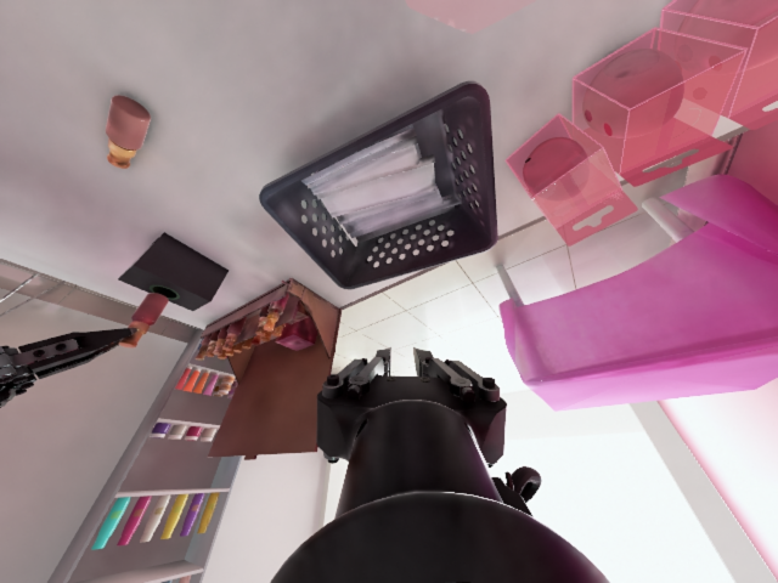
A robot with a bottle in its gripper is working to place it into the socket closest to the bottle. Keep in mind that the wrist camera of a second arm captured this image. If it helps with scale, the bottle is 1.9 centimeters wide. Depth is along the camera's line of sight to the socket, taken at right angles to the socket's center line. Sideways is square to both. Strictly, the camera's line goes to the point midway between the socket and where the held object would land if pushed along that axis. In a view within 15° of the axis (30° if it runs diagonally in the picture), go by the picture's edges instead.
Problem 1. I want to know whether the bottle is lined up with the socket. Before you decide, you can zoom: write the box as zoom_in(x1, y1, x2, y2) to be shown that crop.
zoom_in(90, 230, 220, 360)
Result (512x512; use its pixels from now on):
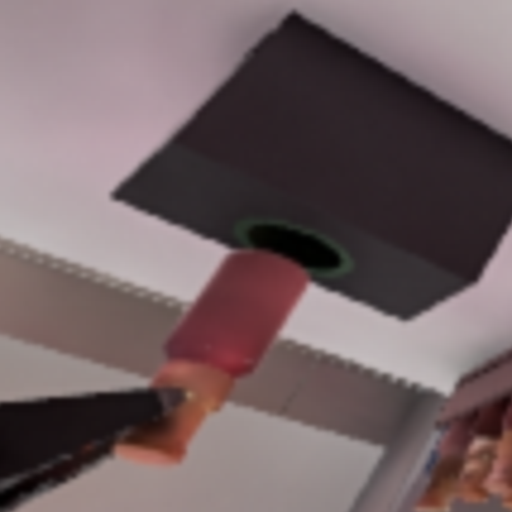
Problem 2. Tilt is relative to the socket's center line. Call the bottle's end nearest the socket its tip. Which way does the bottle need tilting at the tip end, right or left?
Right
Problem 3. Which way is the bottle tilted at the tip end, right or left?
Left
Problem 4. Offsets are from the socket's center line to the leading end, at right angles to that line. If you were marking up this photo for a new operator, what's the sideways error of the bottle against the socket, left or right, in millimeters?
Left, 2 mm
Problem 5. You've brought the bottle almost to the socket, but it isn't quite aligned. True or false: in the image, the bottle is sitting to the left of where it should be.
True
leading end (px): (271, 265)
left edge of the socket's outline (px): (246, 229)
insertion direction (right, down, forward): [-0.01, -0.79, 0.61]
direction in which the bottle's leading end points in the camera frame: [-0.04, -0.81, 0.59]
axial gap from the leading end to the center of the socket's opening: 7 mm
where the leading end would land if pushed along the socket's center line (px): (286, 245)
